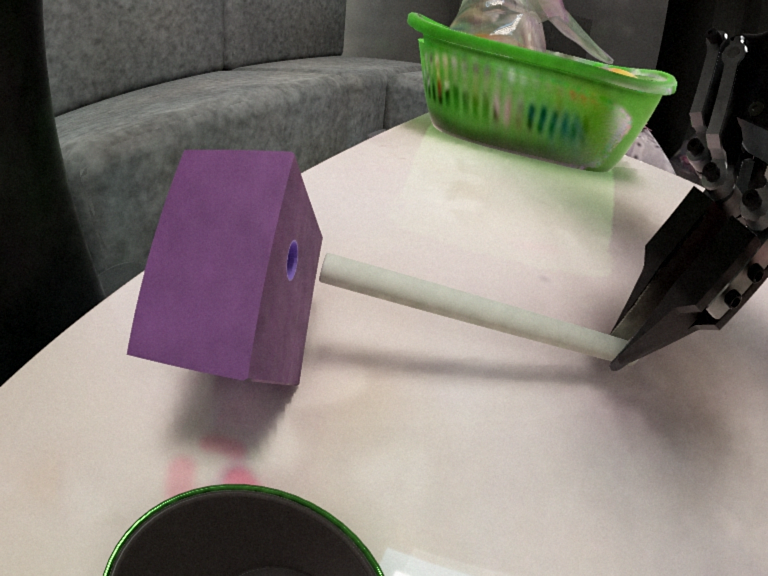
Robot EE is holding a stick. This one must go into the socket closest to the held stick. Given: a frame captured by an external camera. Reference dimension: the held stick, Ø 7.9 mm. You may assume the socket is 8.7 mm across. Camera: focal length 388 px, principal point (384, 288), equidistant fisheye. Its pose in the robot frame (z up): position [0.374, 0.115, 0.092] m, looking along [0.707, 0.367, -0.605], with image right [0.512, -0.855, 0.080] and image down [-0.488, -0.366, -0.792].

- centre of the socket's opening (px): (292, 260)
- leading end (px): (322, 266)
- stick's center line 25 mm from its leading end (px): (414, 292)
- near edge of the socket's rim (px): (287, 259)
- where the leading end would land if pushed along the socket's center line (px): (303, 264)
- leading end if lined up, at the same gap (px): (313, 262)
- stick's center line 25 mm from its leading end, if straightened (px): (418, 277)
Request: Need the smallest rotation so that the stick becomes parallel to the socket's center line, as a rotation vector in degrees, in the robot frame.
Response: [-10, -5, 0]
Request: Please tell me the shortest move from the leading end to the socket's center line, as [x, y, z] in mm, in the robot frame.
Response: [-8.0, -3.9, 7.2]
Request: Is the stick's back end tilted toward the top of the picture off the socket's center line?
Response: no
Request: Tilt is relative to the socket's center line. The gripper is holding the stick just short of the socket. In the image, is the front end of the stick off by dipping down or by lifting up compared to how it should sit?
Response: up
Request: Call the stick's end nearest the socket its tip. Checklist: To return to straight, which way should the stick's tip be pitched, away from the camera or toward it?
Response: The tip should be pitched 7° away from the camera.
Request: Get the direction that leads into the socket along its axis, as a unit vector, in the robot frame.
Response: [-0.44, 0.90, 0.00]
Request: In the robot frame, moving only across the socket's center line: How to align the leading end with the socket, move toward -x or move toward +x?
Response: -x
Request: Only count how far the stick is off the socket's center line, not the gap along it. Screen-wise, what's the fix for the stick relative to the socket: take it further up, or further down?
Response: Take it further up on the screen.
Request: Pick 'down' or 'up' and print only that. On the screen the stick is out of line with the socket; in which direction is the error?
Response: down
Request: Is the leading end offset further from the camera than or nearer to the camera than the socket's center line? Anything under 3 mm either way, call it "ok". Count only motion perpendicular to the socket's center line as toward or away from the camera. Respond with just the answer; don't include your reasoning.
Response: further
